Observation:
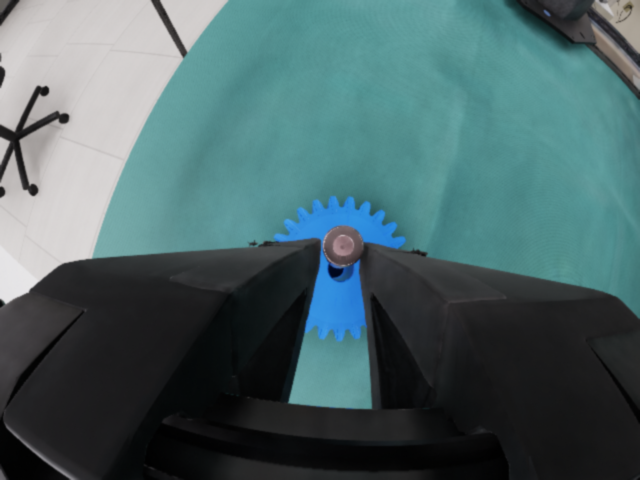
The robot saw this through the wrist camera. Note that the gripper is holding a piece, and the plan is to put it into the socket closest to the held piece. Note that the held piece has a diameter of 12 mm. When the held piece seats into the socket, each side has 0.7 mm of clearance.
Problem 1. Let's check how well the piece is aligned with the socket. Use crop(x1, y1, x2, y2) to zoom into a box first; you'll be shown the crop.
crop(300, 220, 400, 320)
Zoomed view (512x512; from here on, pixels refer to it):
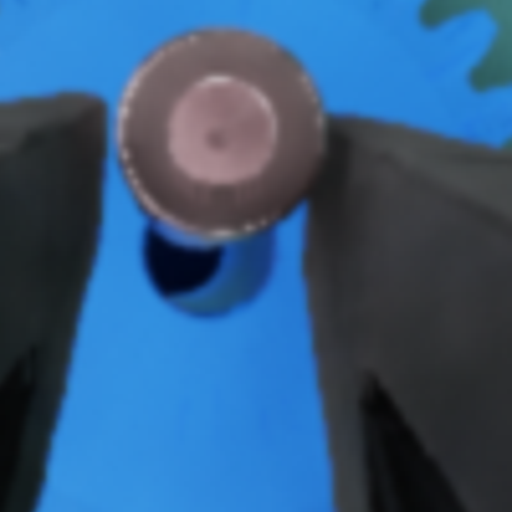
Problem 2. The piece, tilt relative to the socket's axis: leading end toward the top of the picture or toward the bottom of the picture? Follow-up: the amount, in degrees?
Down, 1°
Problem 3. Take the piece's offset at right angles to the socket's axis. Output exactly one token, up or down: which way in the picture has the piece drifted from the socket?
up
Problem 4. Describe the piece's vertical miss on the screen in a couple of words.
Too far up
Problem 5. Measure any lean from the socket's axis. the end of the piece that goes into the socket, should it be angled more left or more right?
left
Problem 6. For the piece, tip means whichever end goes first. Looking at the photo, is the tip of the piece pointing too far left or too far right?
It's pointing too far right.
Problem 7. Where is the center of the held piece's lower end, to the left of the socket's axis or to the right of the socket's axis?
Left
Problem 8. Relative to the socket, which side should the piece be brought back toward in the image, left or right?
Right
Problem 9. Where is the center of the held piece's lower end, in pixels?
[201, 180]
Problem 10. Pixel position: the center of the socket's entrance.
[210, 249]
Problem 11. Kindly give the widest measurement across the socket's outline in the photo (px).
128 px
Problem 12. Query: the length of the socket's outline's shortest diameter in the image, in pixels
125 px
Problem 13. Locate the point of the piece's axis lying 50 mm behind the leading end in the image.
[221, 131]
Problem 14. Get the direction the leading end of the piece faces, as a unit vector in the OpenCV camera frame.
[0.04, 0.10, 0.99]
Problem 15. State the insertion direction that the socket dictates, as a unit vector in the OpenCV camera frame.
[-0.04, 0.09, 1.00]
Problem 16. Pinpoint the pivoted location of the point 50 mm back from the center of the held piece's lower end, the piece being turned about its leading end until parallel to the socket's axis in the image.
[293, 147]
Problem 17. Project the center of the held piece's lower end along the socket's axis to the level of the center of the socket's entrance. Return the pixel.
[175, 189]
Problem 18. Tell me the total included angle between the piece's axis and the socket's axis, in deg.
5°
